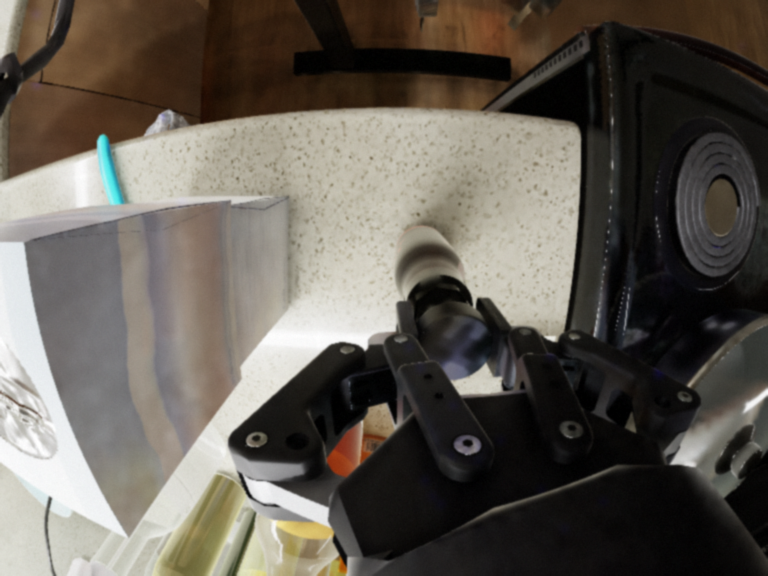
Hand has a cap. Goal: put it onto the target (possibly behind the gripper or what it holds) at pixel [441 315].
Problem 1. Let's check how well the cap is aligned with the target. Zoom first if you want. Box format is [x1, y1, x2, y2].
[380, 260, 540, 420]
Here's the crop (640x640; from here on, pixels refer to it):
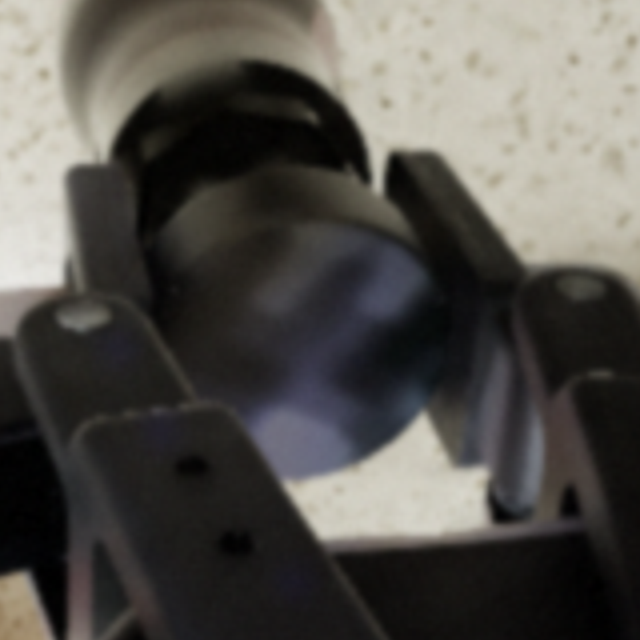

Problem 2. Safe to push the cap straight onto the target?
No. Swing the cap's tail end 9° toward the camera, pivoting on its leading end. Shift the cap 6 mm toward the camera. Then push it straight on.

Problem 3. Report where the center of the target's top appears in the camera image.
(247, 221)

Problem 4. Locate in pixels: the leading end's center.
(278, 298)

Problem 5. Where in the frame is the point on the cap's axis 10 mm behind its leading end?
(296, 348)

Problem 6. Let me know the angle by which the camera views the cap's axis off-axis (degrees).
33°

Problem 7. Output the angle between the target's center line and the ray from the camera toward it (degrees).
22°

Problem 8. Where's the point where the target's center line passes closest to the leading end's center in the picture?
(256, 251)

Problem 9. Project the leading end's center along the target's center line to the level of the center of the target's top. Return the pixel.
(268, 266)
